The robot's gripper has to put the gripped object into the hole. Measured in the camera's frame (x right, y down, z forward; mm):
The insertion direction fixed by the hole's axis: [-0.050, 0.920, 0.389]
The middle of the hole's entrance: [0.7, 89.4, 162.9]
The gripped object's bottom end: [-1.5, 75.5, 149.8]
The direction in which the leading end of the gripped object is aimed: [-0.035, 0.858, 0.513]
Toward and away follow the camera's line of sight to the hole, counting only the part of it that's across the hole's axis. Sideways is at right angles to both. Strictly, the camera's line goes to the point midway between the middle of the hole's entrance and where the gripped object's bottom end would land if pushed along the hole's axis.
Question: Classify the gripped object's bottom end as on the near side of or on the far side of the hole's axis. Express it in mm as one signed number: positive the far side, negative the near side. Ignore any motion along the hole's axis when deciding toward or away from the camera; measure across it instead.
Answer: -7

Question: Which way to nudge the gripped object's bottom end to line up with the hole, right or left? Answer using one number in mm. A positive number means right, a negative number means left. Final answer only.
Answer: 3

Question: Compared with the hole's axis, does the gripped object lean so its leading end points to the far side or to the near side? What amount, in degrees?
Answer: 8.0 degrees to the far side
